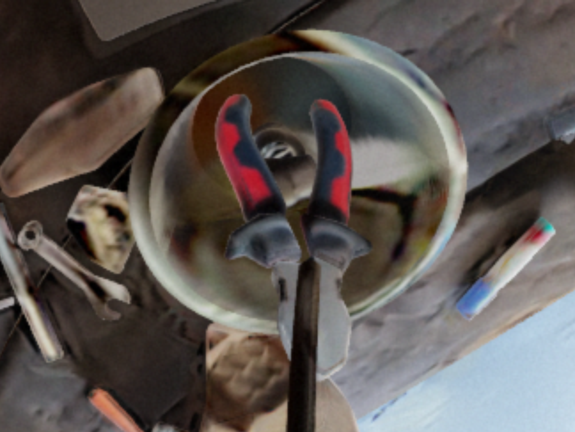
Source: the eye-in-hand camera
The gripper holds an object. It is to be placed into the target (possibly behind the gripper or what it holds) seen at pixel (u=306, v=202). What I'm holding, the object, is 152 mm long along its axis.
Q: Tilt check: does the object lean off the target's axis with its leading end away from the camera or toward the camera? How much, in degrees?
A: toward, 9°

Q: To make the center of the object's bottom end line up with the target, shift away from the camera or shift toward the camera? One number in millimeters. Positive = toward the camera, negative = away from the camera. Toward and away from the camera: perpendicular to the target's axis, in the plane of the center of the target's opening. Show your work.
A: Leading end at [309, 268], target at [306, 202]
Gap along the axis ≈ 4.0 mm
Pushed straight in, it lands at [307, 262]
Its miss has a component of 57.2 px away from the camera
Scale that way ≈ 2.62 px/mm
Offset = 57.2 / 2.62 = 21.8 mm
=> 21.8
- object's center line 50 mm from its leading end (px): [306, 400]
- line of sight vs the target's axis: 24°
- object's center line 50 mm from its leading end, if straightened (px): [345, 374]
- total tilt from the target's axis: 17°
